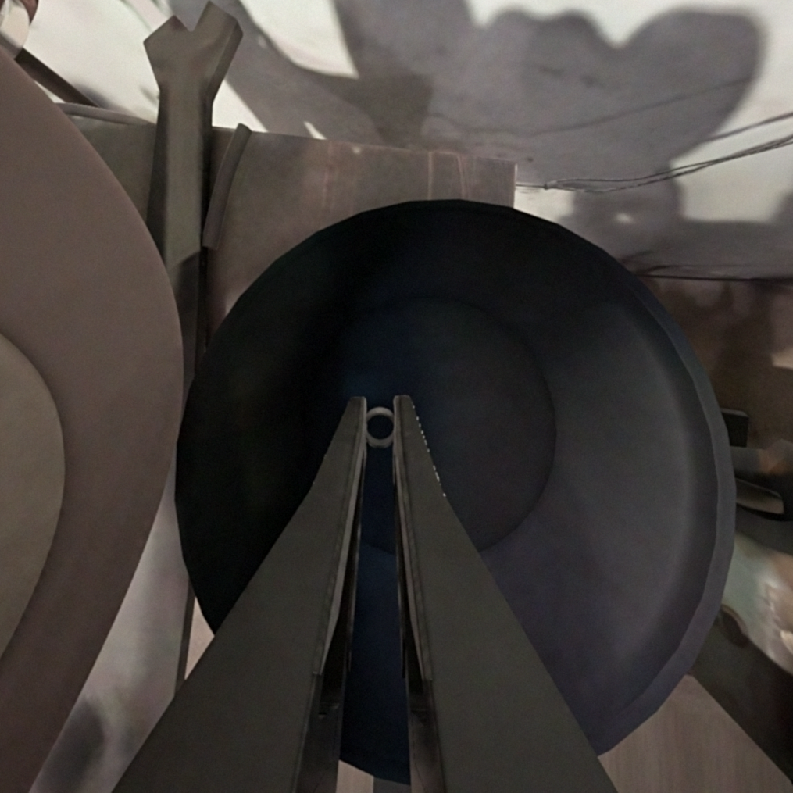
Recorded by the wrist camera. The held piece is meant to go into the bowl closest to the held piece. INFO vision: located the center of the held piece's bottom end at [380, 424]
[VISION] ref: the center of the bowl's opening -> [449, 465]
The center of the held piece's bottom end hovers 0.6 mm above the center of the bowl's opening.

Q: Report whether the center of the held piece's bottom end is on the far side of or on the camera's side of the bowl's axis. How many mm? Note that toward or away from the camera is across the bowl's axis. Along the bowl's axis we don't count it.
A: 19.8 mm to the camera's side

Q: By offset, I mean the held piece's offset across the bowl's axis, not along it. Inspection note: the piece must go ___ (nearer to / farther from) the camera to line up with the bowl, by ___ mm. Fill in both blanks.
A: Farther from, 19.8 mm

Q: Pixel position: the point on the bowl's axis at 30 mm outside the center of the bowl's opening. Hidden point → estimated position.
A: [479, 525]

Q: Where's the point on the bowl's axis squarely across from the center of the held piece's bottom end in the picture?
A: [449, 466]

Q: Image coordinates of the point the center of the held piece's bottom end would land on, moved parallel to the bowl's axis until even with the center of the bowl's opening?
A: [380, 424]
